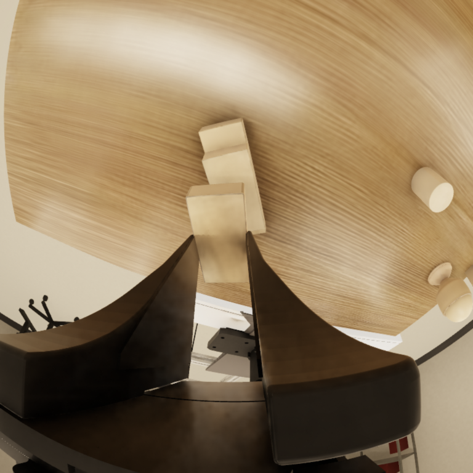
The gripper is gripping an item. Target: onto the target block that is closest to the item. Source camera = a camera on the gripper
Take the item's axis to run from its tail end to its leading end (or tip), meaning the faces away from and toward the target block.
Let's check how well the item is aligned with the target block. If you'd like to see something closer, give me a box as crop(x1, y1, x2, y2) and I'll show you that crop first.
crop(130, 90, 330, 290)
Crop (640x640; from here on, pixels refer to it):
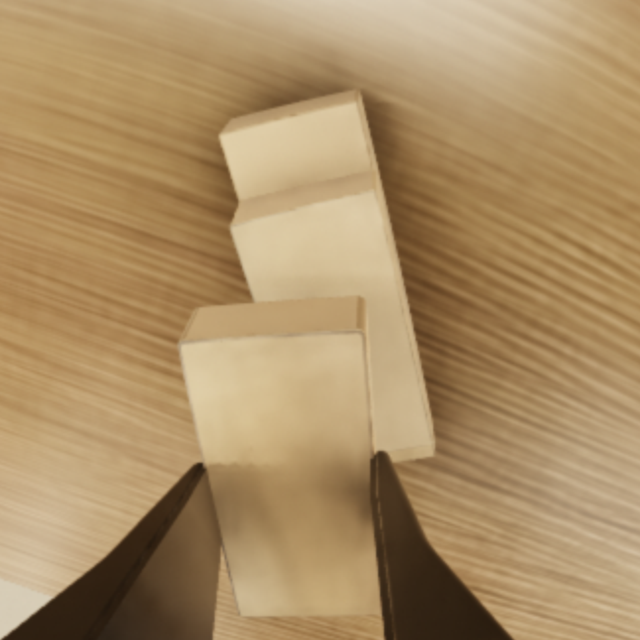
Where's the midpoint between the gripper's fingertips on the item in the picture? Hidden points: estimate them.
(287, 469)
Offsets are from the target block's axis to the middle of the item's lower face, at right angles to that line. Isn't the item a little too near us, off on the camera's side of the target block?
No
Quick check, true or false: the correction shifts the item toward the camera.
True
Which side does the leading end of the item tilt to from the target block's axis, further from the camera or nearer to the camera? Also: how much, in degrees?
5 degrees further
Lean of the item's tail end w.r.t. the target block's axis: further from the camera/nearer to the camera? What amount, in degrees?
5 degrees nearer
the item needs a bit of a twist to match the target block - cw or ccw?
ccw
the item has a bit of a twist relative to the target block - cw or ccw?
cw
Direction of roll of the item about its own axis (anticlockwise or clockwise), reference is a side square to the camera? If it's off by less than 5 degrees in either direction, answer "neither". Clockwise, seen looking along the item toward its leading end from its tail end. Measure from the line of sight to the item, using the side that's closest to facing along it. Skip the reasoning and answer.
Anticlockwise
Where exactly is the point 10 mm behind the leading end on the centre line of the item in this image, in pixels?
(292, 480)
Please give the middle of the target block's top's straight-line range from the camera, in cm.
16.1 cm
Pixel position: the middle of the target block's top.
(338, 342)
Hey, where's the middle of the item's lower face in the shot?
(297, 450)
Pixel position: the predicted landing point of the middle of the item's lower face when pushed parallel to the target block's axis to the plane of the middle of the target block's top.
(307, 379)
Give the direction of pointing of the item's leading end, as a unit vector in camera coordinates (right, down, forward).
[0.04, -0.56, 0.83]
